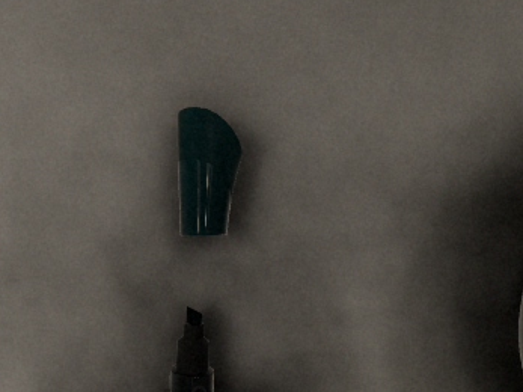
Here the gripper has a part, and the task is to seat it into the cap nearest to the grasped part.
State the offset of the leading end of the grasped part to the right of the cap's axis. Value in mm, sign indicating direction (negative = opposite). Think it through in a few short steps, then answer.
Leading end at (192, 306), cap at (203, 235)
Gap along the axis ≈ 25.6 mm
Pushed straight in, it lands at (194, 235)
Its miss has a component of 9.4 px to the left
Scale that way ≈ 2.87 px/mm
Offset = 9.4 / 2.87 = 3.3 mm
So: -3.3
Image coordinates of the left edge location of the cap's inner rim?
(184, 235)
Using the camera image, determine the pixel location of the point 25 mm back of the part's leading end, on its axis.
(190, 371)
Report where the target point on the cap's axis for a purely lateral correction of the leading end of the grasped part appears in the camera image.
(201, 305)
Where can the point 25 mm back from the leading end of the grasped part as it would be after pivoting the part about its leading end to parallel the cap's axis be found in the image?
(190, 371)
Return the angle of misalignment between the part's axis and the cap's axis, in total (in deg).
1 degree
